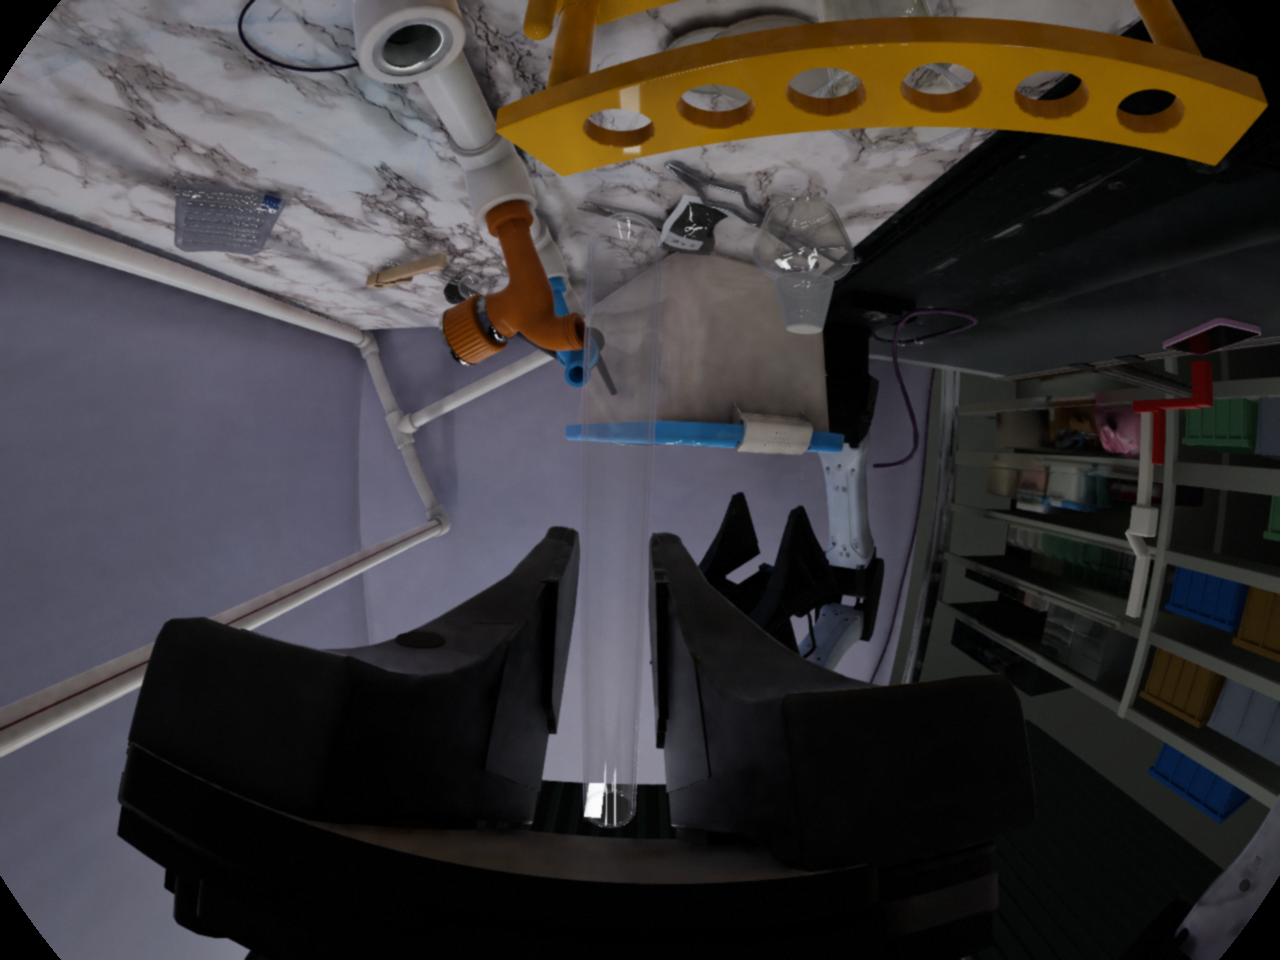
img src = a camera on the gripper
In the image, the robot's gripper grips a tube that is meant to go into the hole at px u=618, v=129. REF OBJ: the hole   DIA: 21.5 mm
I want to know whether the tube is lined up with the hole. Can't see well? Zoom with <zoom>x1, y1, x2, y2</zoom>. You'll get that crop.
<zoom>350, 0, 880, 530</zoom>
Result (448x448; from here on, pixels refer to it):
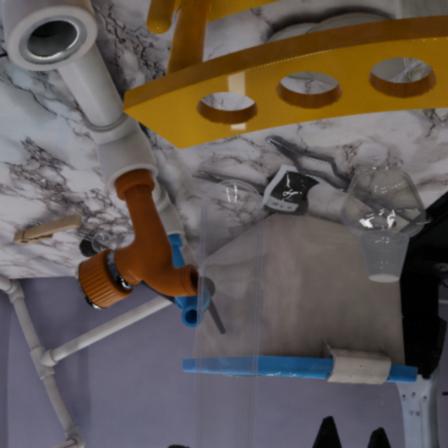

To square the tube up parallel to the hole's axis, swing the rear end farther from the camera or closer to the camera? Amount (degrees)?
closer, 9°

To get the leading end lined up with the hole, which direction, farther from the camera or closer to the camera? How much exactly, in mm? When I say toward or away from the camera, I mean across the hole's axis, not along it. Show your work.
Leading end at (234, 180), hole at (227, 109)
Gap along the axis ≈ 37.0 mm
Pushed straight in, it lands at (239, 90)
Its miss has a component of 19.4 px closer to the camera
Scale that way ≈ 1.52 px/mm
Offset = 19.4 / 1.52 = 12.8 mm
Final answer: farther, 12.8 mm

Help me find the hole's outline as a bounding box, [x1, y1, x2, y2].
[197, 92, 256, 124]

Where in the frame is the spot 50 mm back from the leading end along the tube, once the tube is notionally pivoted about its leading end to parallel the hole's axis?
(226, 335)

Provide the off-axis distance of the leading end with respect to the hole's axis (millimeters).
13.3 mm
